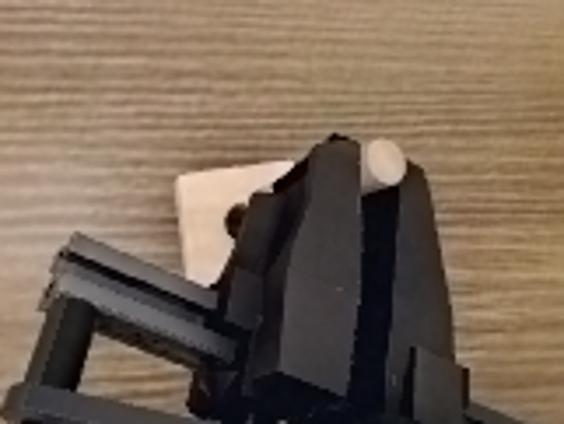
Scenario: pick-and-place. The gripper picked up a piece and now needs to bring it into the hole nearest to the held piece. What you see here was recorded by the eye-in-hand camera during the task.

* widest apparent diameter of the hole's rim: 41 px
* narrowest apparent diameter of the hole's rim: 39 px

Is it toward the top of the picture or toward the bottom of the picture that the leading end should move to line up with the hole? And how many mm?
3.5 mm down
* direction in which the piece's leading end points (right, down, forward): [-0.42, 0.25, 0.87]
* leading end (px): (261, 207)

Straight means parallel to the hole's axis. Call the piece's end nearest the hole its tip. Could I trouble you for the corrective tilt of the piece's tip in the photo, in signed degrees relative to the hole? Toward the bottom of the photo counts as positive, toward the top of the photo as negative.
-6°

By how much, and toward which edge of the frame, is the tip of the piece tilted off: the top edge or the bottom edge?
6° toward the bottom edge
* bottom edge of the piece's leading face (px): (263, 225)

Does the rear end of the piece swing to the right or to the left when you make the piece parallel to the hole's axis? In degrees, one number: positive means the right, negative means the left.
-18

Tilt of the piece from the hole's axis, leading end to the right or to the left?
left
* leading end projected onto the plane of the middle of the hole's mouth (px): (258, 208)
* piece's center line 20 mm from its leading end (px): (304, 190)
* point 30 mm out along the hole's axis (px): (265, 213)
